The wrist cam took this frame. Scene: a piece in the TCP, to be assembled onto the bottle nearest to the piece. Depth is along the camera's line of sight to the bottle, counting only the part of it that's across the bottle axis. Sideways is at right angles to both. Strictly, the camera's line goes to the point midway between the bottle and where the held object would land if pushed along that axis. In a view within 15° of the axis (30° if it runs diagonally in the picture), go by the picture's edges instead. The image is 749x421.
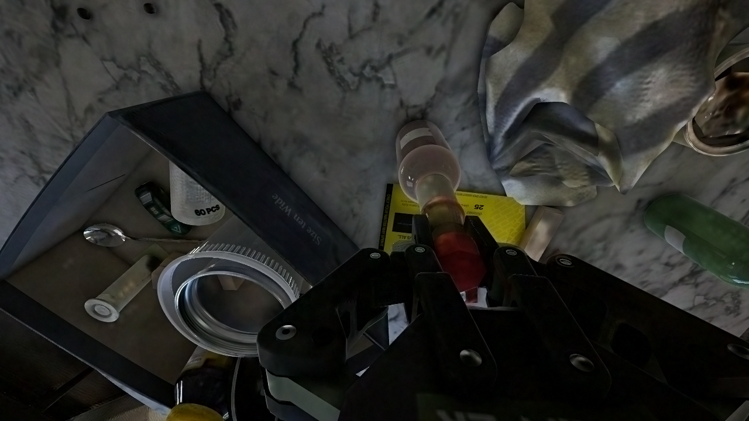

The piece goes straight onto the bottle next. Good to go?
Not yet. Shift the piece 4.6 mm away from the viewer. Then slide it straight on.

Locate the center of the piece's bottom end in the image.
(452, 252)

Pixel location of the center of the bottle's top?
(448, 236)

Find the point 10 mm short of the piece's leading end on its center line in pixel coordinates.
(456, 266)

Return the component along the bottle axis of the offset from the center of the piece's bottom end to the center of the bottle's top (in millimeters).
20.6 mm

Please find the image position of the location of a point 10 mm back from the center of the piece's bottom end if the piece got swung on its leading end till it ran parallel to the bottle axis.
(456, 266)

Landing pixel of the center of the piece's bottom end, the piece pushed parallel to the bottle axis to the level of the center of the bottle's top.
(445, 229)
